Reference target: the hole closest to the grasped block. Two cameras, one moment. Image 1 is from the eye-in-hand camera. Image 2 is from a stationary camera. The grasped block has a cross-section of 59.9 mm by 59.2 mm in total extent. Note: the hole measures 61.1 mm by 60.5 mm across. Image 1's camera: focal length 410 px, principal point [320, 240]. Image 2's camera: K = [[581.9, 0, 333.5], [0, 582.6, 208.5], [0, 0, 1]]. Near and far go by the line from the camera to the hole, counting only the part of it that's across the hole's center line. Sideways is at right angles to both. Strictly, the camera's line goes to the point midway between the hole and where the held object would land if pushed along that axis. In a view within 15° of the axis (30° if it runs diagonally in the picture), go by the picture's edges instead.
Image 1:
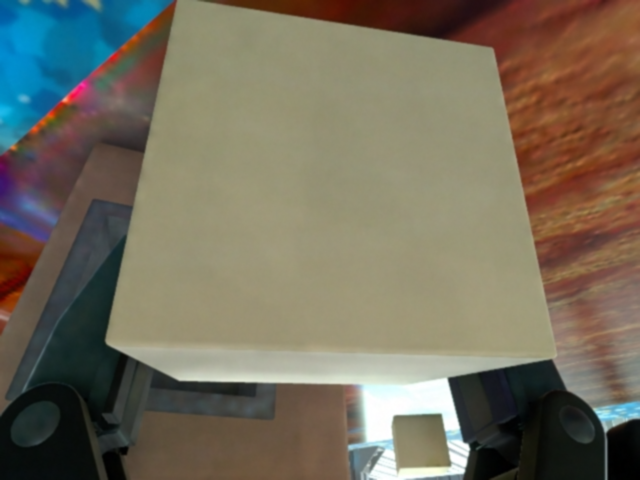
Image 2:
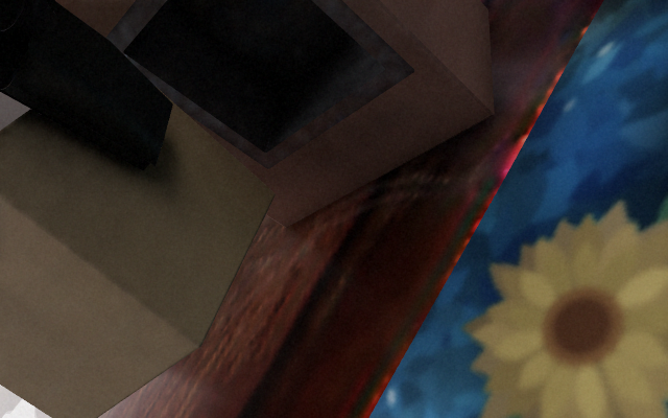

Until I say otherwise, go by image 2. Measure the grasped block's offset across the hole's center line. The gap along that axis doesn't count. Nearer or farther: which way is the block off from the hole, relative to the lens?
Farther
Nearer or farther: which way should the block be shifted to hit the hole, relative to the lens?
Nearer
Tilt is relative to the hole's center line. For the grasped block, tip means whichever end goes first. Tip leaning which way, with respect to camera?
Away from the camera.
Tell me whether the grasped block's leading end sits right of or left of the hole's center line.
Left
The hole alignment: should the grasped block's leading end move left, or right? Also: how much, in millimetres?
Right, 16.8 mm
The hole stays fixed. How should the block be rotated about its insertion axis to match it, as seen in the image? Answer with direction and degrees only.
clockwise 2 degrees
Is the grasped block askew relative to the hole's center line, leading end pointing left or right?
Right
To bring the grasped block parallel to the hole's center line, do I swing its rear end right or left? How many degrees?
Right, 10°
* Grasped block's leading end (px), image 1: [299, 275]
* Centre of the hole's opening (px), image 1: [176, 299]
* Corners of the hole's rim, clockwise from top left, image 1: [106, 214], [267, 246], [256, 397], [41, 378]
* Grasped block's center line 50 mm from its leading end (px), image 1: [334, 190]
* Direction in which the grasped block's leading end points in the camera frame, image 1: [-0.17, 0.38, 0.91]
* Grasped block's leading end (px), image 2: [145, 181]
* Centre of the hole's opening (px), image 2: [251, 60]
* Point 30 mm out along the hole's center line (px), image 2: [229, 126]
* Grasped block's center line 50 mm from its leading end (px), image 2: [52, 291]
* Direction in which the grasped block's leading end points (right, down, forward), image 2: [0.18, -0.56, 0.80]
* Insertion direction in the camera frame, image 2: [0.13, -0.79, 0.60]
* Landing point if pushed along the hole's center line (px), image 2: [180, 99]
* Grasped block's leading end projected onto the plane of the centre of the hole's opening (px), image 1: [267, 329]
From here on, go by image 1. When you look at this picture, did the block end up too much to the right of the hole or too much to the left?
right
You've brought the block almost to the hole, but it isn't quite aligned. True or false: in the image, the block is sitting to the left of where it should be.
False
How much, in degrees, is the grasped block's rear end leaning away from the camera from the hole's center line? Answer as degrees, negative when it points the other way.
-16
